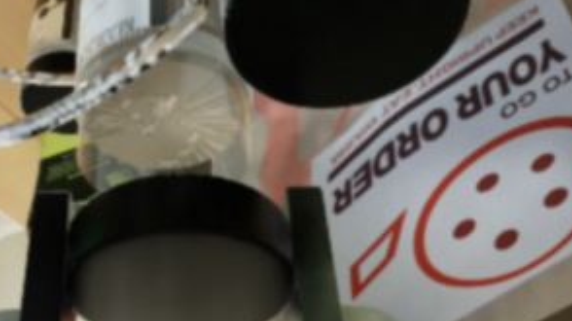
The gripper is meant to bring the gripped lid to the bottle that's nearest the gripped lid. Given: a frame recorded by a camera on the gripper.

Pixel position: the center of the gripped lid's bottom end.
(178, 242)
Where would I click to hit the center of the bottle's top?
(163, 120)
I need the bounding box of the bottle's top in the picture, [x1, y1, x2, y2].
[85, 61, 242, 169]
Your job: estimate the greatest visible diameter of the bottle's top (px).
157
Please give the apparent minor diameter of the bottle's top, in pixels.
108
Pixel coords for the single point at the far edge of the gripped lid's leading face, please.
(179, 298)
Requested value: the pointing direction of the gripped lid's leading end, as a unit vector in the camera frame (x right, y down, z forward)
[-0.01, -0.80, 0.60]
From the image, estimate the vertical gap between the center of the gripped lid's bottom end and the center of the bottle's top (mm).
36.7
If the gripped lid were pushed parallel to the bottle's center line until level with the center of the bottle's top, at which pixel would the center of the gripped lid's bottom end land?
(175, 111)
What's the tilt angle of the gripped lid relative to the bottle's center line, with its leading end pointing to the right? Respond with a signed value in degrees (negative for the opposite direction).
0.2
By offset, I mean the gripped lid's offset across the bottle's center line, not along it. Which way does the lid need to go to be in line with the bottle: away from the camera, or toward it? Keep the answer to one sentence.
It needs to go away from the camera.
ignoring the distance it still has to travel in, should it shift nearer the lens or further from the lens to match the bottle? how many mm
further from the lens, 2.9 mm
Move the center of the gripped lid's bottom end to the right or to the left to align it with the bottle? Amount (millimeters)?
2.7 mm left
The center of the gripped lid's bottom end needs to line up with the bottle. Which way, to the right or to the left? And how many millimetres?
2.7 mm left
